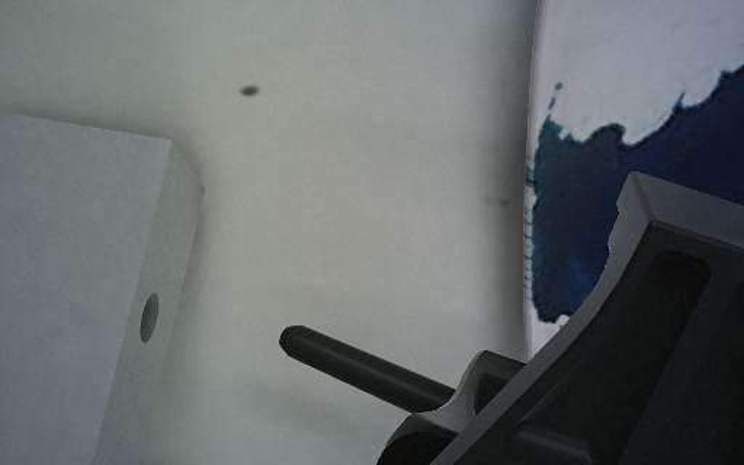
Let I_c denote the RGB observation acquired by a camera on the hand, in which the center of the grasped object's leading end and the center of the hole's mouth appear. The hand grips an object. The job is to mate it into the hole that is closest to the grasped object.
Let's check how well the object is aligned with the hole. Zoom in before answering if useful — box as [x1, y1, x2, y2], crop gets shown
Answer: [50, 95, 420, 465]
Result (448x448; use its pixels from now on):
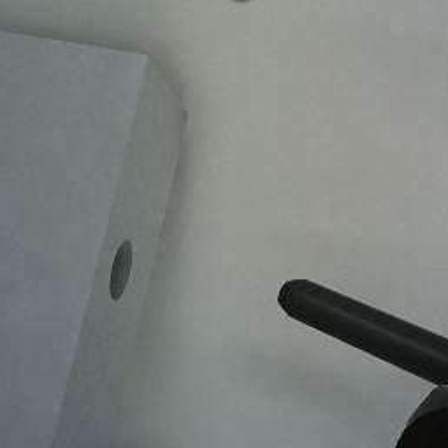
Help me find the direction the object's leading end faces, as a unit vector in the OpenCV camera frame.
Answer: [-0.91, -0.37, 0.18]
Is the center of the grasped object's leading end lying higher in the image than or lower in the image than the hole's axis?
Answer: Higher
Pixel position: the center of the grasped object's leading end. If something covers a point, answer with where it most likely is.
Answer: (280, 290)
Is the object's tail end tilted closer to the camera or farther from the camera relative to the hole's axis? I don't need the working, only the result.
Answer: Closer
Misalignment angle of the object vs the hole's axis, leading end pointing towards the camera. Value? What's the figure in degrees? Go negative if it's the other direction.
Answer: -5
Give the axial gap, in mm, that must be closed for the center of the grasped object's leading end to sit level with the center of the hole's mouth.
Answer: 33.0 mm
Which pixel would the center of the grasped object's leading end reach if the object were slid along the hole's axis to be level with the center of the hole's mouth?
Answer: (122, 262)
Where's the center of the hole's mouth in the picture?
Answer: (121, 270)
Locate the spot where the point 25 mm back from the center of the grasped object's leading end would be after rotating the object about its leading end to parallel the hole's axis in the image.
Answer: (402, 311)
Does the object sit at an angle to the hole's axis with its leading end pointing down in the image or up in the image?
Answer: Up
